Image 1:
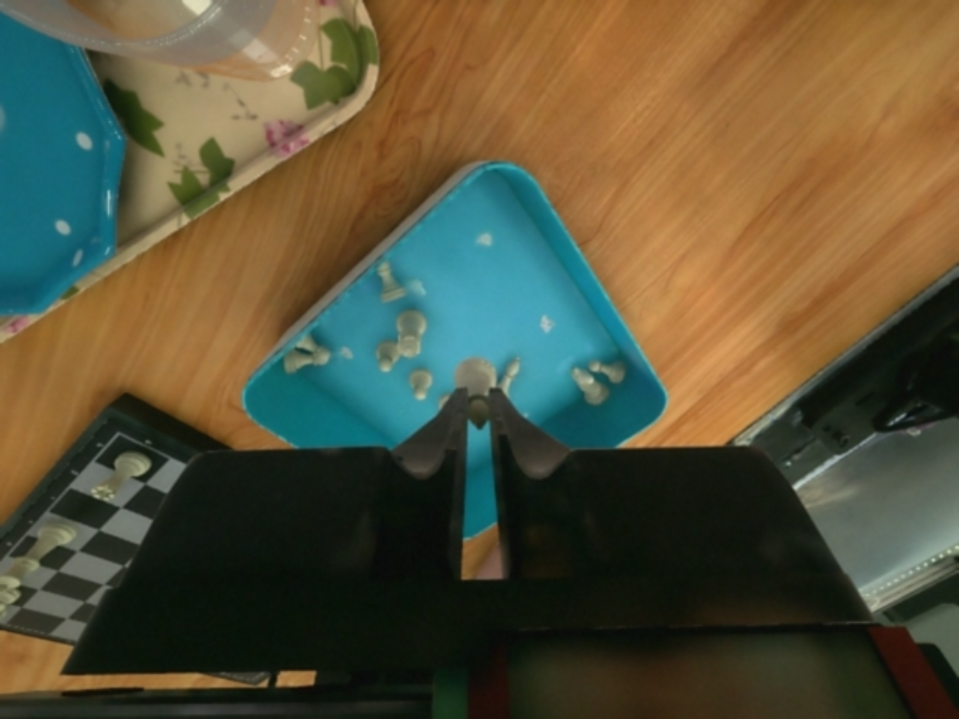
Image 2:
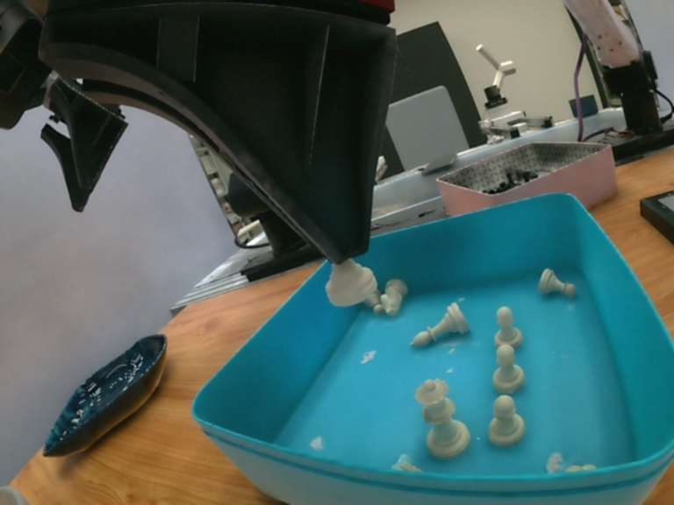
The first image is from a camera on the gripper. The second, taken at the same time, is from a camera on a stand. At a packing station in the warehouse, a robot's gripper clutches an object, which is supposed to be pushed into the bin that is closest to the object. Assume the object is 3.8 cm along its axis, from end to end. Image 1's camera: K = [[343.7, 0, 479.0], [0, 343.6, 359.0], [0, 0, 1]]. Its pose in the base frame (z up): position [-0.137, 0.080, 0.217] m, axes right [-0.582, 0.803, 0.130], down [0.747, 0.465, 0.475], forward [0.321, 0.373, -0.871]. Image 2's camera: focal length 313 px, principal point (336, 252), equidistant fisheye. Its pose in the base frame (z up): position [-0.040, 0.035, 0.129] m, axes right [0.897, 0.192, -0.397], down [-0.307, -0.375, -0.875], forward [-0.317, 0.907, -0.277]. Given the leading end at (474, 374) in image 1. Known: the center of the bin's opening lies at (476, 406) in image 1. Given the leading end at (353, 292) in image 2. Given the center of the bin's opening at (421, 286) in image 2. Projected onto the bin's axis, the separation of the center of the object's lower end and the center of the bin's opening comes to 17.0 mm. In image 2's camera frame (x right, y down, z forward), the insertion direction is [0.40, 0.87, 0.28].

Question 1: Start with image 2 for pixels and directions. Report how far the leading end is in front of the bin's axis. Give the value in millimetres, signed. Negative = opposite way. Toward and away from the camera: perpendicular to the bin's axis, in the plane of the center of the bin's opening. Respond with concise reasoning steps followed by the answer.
Image 2: leading end at (353, 292), bin at (421, 286)
Image 1: leading end at (474, 374), bin at (476, 406)
Let g be the gap along the axis, d the offset away from image 2's camera, and s the offset to the right in image 2
s ≈ -27.8 mm
In image 2 it looks 6.8 mm out along the axis: 0.88 g + 0.46 d + 0.05 s = 6.8
In image 1 it looks 2.5 mm across the axis (right is positive): 0.84 d - 0.54 s = 2.5
Solving: g = 17.1 mm, d = -14.9 mm
So: 14.9
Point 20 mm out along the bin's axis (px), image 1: (480, 429)
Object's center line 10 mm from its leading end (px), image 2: (345, 271)
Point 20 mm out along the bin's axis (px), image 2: (407, 248)
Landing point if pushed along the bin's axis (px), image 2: (368, 325)
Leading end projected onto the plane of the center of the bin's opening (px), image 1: (471, 357)
